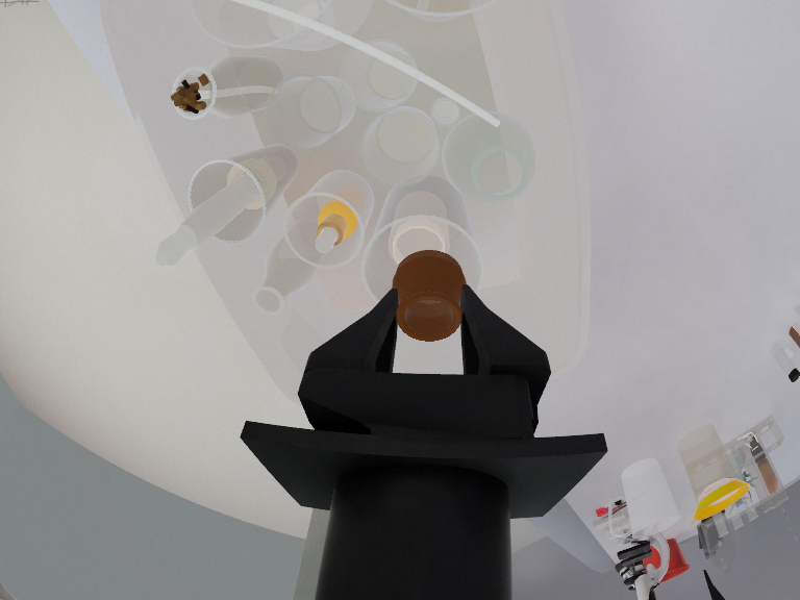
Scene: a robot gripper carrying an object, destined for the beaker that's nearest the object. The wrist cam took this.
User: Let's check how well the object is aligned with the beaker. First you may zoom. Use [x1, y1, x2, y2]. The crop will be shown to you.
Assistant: [300, 120, 550, 370]
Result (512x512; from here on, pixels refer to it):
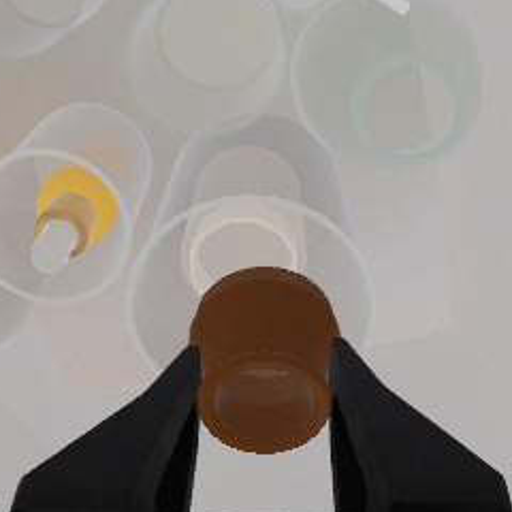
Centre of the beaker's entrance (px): (250, 314)
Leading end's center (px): (264, 324)
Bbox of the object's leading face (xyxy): [195, 266, 334, 376]
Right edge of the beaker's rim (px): (370, 319)
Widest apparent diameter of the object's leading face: 139 px
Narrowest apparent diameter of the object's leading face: 110 px
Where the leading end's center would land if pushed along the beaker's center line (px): (265, 314)
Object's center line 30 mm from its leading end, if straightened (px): (263, 389)
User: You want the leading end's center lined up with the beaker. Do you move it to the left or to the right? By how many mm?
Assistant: Left, 4 mm
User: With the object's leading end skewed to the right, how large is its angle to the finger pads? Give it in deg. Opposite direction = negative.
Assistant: -1
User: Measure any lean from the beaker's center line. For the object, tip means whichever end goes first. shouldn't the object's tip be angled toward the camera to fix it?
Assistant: no
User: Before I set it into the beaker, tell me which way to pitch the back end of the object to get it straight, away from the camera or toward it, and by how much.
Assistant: Toward the camera by 6°
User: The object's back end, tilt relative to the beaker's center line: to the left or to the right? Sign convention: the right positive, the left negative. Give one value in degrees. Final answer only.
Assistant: 1
